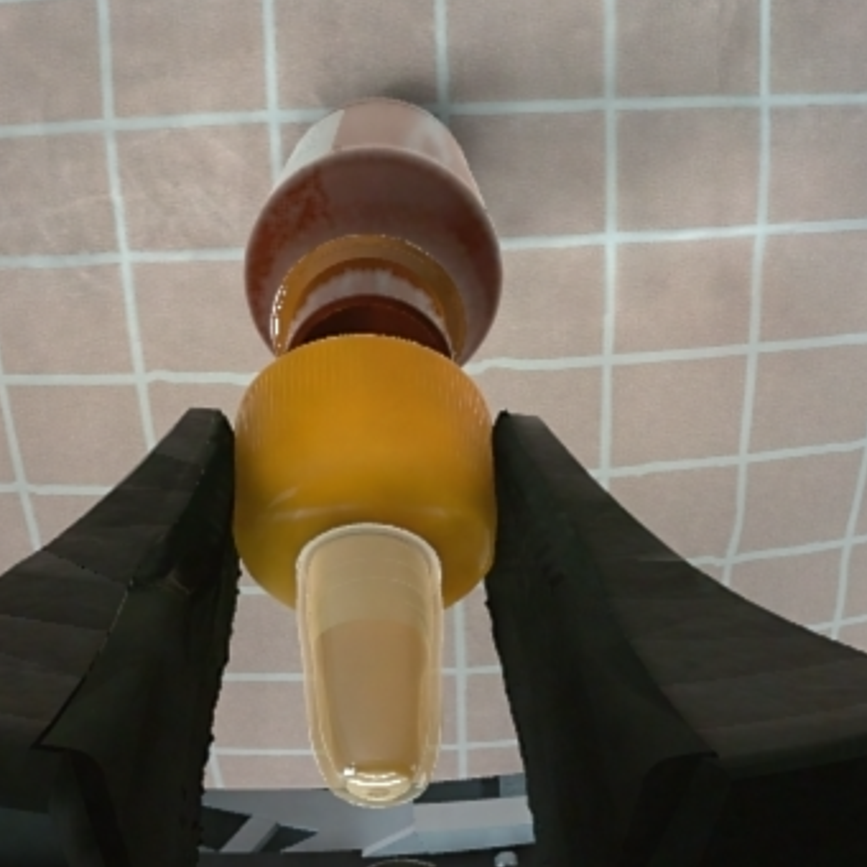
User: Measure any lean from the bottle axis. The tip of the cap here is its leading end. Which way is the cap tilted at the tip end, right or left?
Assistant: Left

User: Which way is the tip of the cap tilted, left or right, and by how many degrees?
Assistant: Left, 2 degrees

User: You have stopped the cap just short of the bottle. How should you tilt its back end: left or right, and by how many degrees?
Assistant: Left, 2°

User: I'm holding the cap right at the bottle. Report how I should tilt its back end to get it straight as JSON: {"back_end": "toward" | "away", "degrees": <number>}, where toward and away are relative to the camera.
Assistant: {"back_end": "toward", "degrees": 16}

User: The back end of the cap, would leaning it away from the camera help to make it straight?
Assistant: No

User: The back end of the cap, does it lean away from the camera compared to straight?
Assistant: Yes
